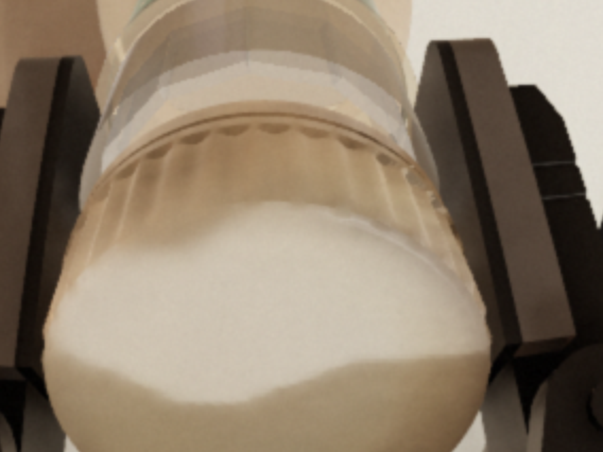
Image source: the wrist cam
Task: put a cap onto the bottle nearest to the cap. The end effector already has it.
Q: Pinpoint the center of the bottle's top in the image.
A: (261, 214)
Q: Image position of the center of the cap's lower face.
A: (265, 277)
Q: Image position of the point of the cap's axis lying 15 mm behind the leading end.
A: (268, 369)
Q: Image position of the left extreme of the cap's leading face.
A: (75, 280)
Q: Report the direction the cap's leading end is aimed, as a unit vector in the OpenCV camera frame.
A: [-0.06, -0.33, 0.94]
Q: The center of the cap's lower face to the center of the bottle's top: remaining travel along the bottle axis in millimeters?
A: 3.5 mm
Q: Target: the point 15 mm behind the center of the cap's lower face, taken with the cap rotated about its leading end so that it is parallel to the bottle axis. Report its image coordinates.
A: (269, 379)
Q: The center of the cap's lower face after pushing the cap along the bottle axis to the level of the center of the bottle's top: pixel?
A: (264, 258)
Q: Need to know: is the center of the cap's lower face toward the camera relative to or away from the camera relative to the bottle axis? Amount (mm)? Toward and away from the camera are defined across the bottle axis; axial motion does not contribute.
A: Away, 5.9 mm
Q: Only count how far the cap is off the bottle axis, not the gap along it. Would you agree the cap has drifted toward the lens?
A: No
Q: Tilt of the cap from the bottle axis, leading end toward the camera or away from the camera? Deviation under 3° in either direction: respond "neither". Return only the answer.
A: Away
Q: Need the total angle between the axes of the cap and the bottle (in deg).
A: 5°
